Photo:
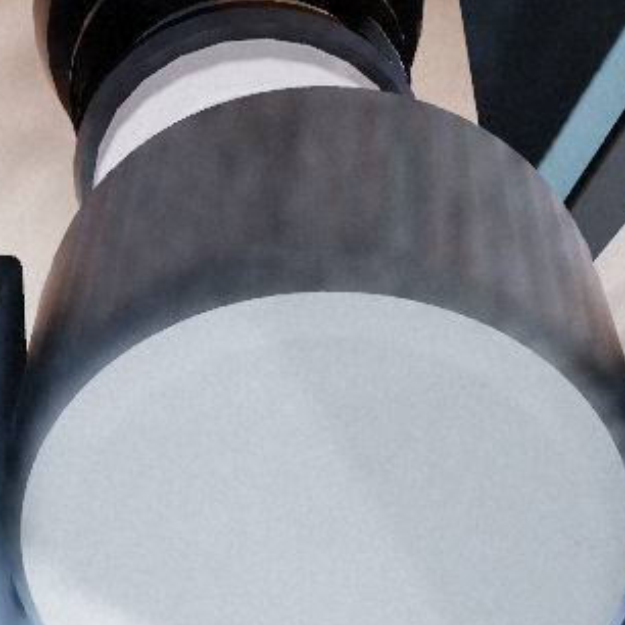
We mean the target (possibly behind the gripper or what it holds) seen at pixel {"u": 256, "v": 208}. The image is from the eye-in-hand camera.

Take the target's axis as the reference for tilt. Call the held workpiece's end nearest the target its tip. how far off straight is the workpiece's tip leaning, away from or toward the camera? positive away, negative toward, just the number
+6°

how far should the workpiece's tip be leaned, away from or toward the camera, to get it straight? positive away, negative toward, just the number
-6°

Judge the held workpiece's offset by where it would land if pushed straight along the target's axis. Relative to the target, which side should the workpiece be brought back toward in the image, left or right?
Left

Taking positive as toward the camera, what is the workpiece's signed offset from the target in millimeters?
-3.1 mm

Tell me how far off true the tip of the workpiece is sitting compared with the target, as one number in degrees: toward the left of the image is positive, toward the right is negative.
-5°

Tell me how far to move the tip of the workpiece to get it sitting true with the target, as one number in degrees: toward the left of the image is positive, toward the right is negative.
5°
